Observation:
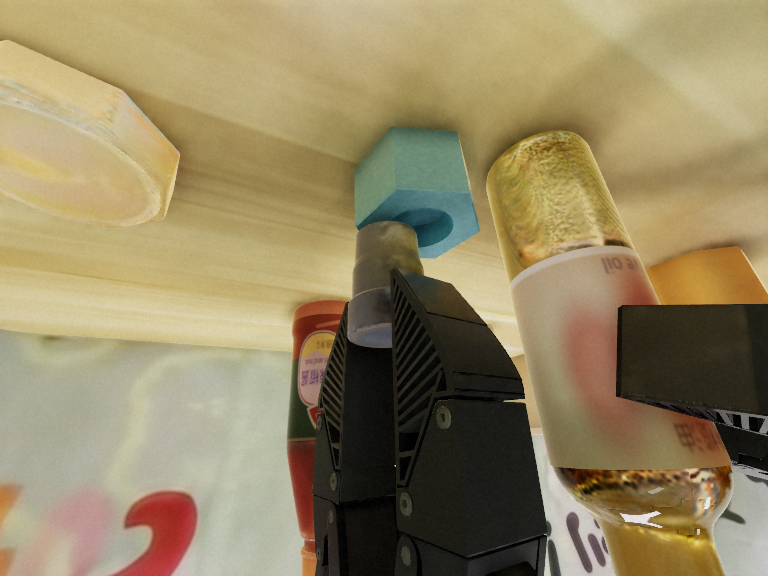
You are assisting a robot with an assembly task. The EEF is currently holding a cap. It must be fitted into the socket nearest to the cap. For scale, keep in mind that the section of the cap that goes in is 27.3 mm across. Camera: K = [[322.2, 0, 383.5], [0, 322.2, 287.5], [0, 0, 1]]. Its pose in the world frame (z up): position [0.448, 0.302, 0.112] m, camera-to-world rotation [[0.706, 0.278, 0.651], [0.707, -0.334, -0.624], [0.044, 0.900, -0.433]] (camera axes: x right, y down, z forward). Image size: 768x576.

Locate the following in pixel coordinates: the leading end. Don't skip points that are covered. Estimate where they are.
x=385, y=238
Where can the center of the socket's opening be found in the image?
x=419, y=229
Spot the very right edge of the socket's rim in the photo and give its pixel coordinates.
x=453, y=226
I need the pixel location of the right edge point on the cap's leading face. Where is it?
x=416, y=235
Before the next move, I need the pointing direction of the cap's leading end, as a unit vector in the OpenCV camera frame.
[-0.05, -0.91, 0.41]
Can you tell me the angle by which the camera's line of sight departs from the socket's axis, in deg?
55
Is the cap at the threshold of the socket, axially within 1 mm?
Yes
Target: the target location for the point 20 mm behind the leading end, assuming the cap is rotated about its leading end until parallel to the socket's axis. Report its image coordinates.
x=388, y=279
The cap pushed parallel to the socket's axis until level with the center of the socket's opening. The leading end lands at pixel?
x=385, y=237
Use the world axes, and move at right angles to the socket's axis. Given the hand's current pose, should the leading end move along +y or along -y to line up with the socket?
+y
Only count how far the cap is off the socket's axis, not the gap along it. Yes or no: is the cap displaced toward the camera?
No
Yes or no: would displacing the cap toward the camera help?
Yes
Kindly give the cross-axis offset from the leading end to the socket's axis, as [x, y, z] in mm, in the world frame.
[6.6, 13.3, 0.0]
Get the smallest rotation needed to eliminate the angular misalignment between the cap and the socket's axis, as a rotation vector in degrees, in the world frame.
[-1, -1, 0]
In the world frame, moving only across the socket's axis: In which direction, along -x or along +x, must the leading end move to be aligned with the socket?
+x
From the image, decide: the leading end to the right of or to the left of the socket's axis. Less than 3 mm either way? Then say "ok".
Left
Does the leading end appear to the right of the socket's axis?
No
